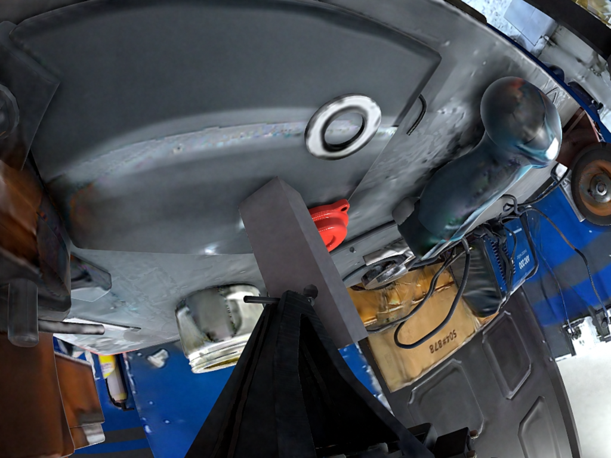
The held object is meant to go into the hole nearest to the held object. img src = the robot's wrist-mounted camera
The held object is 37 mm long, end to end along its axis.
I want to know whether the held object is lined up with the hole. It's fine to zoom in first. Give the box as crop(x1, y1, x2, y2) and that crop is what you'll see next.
crop(250, 240, 350, 340)
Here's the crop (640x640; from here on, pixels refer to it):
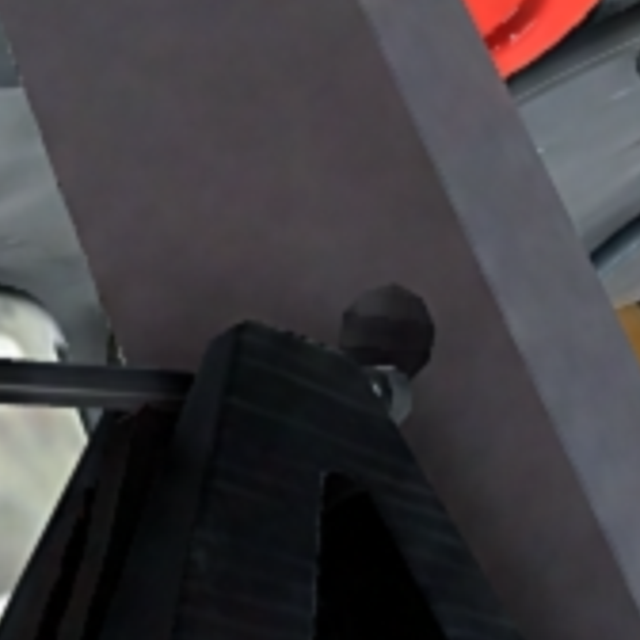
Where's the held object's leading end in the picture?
x=391, y=396
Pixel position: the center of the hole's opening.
x=386, y=336
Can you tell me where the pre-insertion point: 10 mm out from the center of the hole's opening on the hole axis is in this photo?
x=320, y=329
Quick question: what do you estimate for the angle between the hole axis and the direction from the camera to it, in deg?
25
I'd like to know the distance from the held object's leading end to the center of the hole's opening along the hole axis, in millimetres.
2
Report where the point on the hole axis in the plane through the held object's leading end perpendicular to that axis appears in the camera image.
x=371, y=334
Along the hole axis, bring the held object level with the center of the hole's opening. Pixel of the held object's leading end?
x=405, y=397
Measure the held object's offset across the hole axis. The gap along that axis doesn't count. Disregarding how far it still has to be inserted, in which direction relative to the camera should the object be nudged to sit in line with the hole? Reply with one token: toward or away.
away
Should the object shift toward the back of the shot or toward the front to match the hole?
Toward the back
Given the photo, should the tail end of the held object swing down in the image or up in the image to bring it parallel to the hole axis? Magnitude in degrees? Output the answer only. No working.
1° up
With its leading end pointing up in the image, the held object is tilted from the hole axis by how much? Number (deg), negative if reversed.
+1
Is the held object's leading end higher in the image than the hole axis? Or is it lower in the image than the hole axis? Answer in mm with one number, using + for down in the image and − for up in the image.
+4
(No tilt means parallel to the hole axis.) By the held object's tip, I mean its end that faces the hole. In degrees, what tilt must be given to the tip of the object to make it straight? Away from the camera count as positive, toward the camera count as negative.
+12°
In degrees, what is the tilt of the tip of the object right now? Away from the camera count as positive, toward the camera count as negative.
-12°
